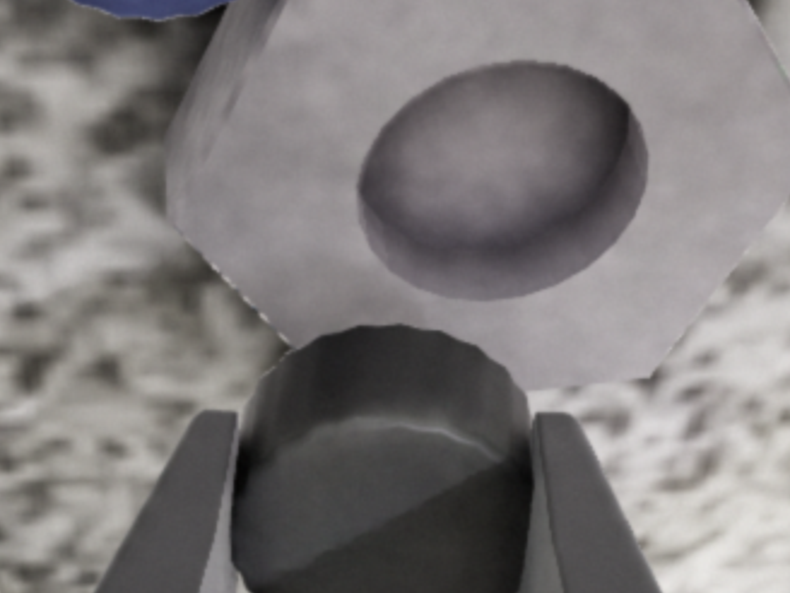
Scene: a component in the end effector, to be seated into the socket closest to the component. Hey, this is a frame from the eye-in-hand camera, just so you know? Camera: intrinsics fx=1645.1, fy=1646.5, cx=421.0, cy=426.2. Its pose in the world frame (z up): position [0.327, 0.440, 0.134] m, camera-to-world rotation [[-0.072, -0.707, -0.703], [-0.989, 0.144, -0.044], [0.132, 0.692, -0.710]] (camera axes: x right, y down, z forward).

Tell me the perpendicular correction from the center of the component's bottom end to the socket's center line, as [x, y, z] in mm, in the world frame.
[7.0, -14.0, 0.0]
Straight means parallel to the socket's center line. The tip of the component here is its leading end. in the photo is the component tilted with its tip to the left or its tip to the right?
right
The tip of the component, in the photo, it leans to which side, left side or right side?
right
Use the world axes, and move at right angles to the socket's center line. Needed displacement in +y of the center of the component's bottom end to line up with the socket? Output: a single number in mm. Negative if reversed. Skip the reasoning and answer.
-14
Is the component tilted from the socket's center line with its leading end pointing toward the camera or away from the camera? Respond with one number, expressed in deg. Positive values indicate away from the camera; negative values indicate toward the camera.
+7
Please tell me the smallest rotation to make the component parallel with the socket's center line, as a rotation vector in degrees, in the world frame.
[7, -6, 0]
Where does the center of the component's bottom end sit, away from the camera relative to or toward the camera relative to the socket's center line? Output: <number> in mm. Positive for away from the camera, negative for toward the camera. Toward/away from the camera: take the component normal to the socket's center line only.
+5
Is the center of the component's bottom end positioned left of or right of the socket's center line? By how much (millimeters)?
15 mm left
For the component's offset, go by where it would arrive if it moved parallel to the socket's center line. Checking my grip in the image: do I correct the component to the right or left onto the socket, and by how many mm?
Right, 15 mm
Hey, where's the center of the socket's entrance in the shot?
(503, 188)
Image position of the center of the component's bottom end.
(387, 438)
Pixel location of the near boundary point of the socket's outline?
(480, 62)
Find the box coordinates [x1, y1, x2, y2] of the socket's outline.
[356, 60, 648, 301]
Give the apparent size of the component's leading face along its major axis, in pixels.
299
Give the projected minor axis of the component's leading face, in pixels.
230
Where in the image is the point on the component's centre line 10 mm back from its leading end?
(385, 518)
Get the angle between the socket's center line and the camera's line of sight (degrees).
37
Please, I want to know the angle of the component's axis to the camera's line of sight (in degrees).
39
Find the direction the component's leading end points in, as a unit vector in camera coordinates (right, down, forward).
[0.00, -0.62, 0.78]
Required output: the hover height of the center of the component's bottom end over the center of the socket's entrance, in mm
23
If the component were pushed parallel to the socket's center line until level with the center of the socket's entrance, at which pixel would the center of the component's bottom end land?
(358, 269)
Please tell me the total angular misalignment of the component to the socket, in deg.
10
